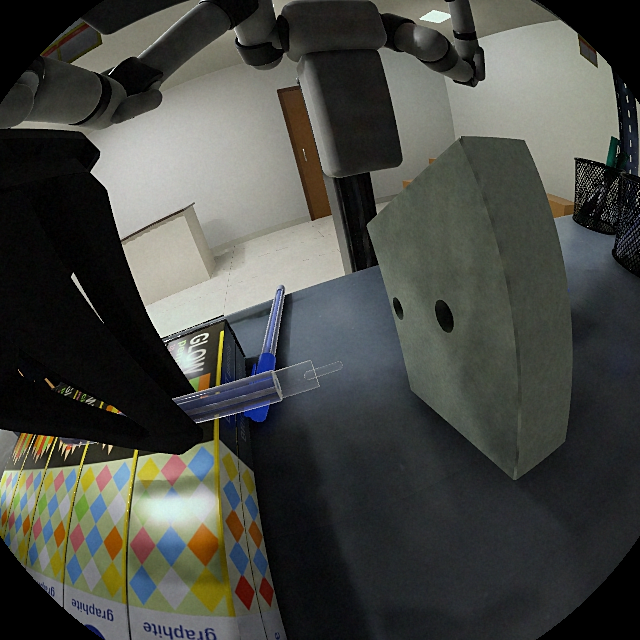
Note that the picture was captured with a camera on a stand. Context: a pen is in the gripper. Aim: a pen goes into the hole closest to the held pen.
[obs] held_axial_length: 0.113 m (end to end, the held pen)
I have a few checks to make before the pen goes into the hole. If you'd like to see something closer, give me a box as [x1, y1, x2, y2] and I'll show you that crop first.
[160, 120, 520, 480]
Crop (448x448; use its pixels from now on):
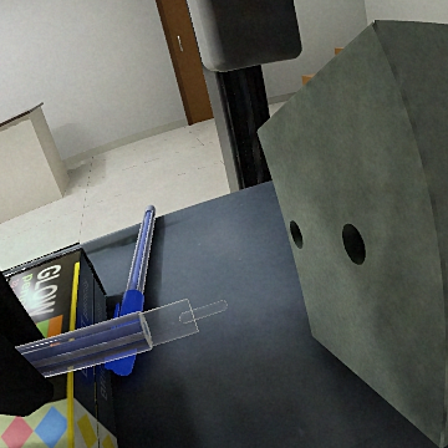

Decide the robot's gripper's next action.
Shift the pen 3.2 mm up in the image and 1.1 mm away from the camera. Then push it straight in.

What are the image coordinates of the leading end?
[227, 303]

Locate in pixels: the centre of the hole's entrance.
[353, 244]

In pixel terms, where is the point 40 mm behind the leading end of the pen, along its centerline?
[58, 354]

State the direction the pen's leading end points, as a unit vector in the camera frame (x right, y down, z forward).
[0.95, -0.31, 0.06]

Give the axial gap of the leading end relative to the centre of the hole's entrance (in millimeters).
33.5 mm

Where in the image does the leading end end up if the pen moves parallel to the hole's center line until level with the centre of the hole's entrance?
[359, 256]

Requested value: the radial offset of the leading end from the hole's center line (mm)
3.4 mm

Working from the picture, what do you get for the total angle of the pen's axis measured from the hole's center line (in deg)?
1°
